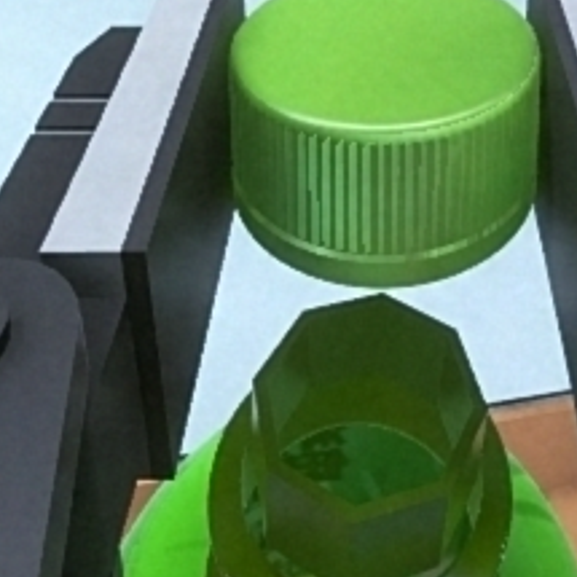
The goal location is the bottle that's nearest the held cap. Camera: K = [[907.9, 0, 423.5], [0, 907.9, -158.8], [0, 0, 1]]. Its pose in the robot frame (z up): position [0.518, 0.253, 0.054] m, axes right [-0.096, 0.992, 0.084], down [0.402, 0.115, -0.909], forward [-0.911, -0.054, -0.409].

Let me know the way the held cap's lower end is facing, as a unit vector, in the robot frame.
[0.07, 0.08, -0.99]

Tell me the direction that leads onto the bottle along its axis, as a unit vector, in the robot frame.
[0.00, 0.00, -1.00]

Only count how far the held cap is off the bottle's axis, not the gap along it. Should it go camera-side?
Yes.

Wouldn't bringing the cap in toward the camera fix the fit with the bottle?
Yes

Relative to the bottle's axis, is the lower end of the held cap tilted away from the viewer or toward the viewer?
toward

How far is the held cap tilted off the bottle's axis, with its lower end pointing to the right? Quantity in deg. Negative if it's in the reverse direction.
4

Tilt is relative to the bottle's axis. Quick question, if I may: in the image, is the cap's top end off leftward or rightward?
It is off 4° leftward.

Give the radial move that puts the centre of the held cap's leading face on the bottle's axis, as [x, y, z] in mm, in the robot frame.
[6.8, 0.9, 0.0]

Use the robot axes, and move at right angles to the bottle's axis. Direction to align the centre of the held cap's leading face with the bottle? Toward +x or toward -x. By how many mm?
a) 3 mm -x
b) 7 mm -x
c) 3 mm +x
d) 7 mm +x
d

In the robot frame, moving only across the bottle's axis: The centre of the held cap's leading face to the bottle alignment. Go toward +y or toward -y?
+y
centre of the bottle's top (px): [370, 394]
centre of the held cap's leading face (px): [385, 170]
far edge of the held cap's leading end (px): [394, 83]
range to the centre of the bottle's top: 11.2 cm
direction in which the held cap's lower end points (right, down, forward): [-0.01, 0.94, 0.34]
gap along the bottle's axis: 24 mm
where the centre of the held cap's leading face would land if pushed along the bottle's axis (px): [371, 335]
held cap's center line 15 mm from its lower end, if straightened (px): [396, 49]
